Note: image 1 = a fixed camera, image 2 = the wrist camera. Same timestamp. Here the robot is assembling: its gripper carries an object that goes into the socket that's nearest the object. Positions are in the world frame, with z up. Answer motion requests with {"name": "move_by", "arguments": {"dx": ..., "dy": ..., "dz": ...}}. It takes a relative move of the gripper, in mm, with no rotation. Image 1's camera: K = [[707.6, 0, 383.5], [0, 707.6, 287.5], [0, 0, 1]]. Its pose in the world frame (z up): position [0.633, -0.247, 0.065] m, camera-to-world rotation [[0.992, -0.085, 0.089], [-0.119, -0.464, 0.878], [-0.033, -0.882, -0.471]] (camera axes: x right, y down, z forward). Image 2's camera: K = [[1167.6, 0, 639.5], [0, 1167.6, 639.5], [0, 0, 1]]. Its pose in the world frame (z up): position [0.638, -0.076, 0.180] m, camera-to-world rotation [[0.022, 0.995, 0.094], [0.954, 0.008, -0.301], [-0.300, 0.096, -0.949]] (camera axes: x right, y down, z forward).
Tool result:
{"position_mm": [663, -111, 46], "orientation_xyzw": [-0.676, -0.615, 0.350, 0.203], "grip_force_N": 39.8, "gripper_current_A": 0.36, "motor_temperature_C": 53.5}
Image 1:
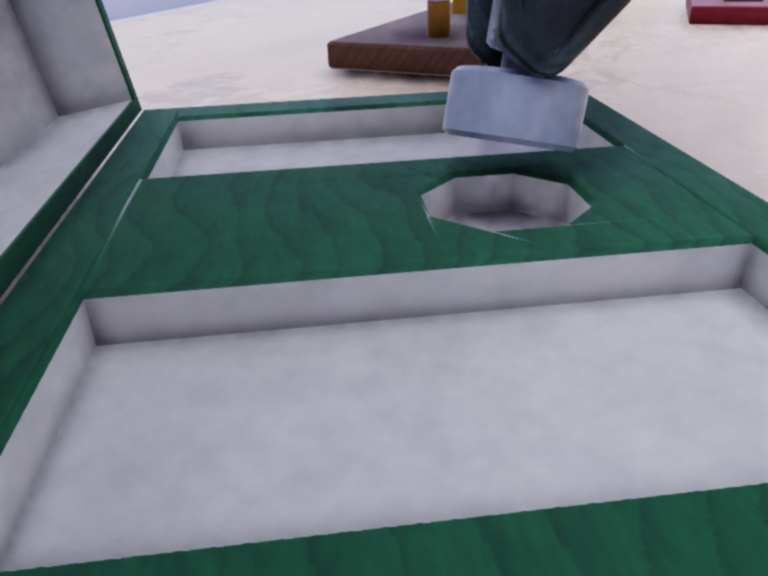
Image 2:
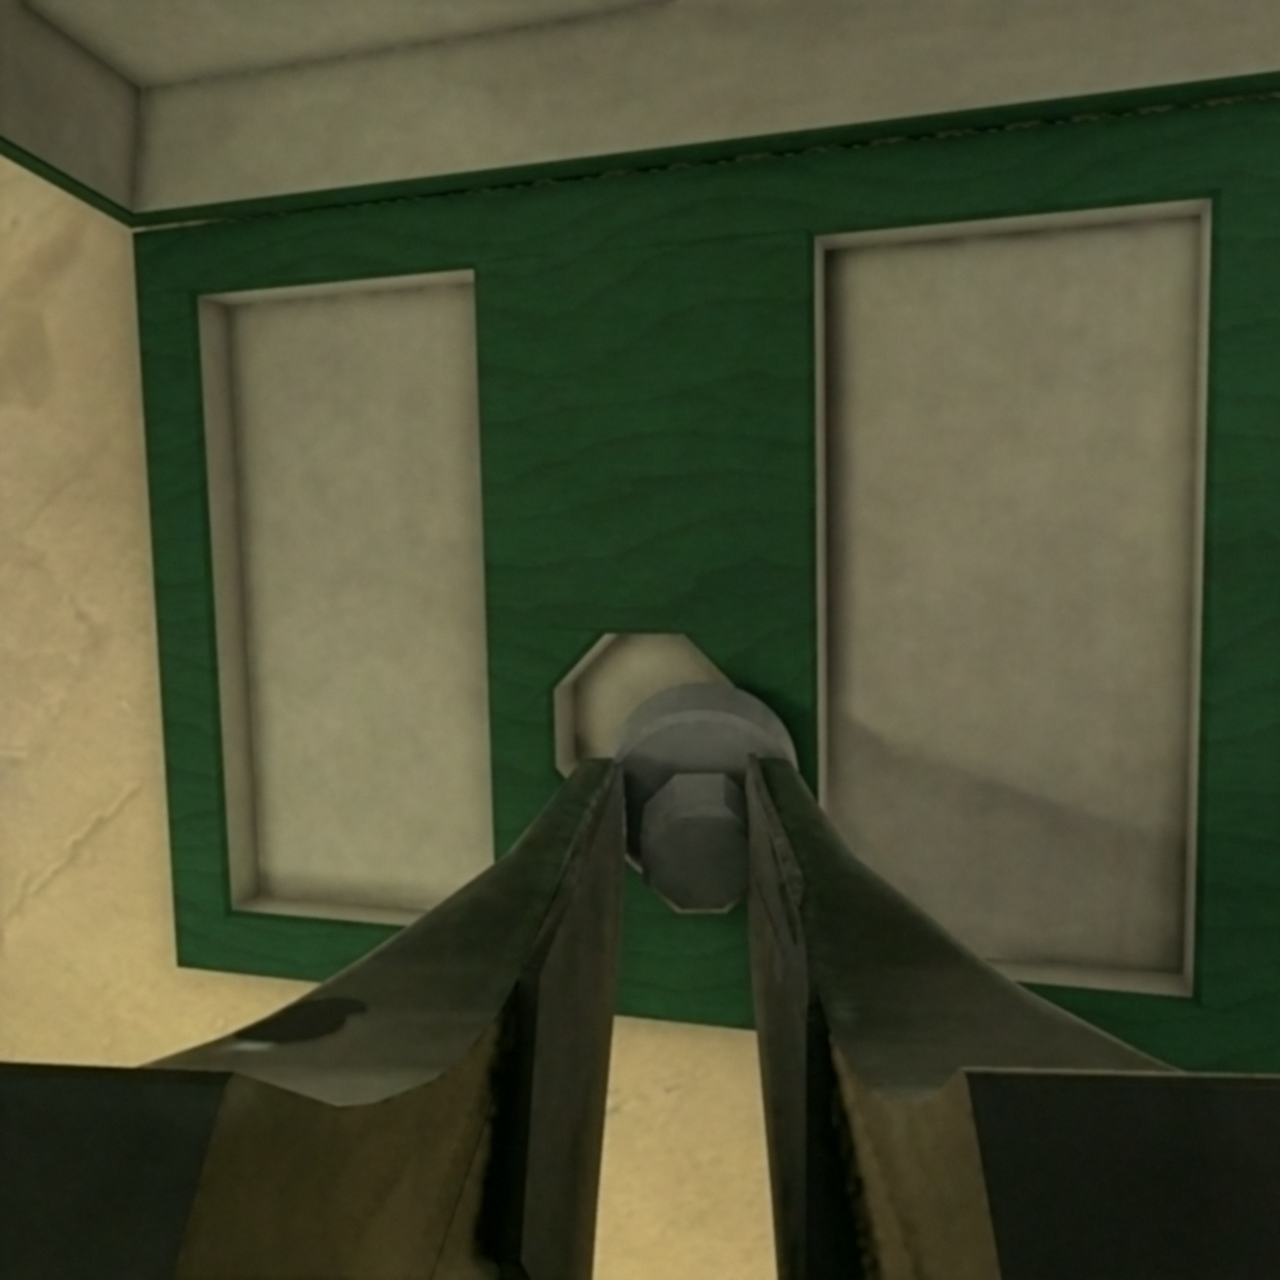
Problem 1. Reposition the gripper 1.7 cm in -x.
{"name": "move_by", "arguments": {"dx": -17, "dy": 0, "dz": 0}}

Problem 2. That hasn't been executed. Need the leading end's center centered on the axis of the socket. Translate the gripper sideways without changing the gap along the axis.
{"name": "move_by", "arguments": {"dx": -3, "dy": -10, "dz": 0}}
